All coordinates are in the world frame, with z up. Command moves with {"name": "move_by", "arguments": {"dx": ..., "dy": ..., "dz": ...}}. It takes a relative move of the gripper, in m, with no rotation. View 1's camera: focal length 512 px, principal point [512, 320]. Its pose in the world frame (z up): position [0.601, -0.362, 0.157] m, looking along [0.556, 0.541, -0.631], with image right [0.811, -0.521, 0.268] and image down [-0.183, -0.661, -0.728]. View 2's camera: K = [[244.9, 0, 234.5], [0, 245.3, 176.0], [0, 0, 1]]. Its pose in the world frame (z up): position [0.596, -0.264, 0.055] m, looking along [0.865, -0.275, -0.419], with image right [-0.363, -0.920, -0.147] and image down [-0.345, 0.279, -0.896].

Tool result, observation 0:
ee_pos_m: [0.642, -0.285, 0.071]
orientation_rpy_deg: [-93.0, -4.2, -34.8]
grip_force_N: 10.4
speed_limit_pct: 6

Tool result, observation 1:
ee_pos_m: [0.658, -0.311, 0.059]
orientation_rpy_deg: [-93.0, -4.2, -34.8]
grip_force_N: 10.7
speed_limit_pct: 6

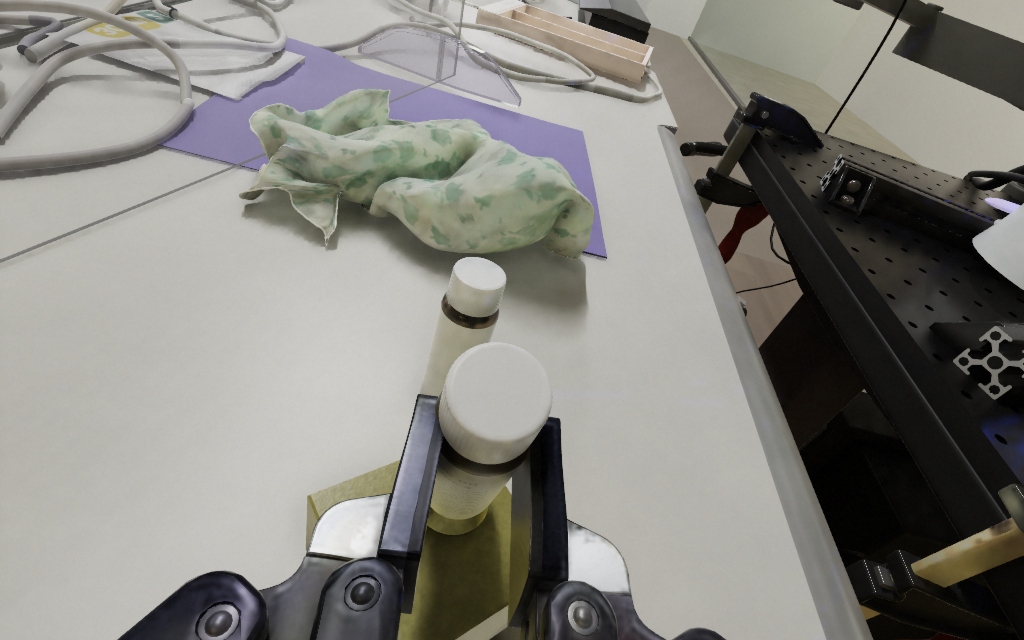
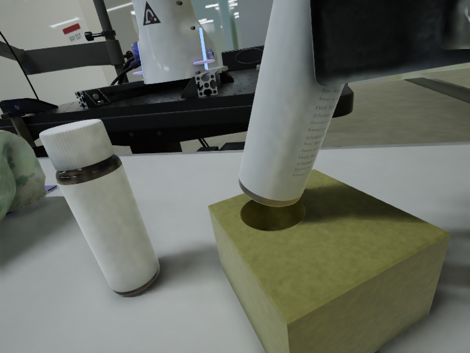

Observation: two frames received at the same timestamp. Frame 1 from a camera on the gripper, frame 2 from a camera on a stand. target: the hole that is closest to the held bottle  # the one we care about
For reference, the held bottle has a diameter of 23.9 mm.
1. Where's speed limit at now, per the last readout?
6%

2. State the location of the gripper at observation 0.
[0.642, -0.285, 0.071]
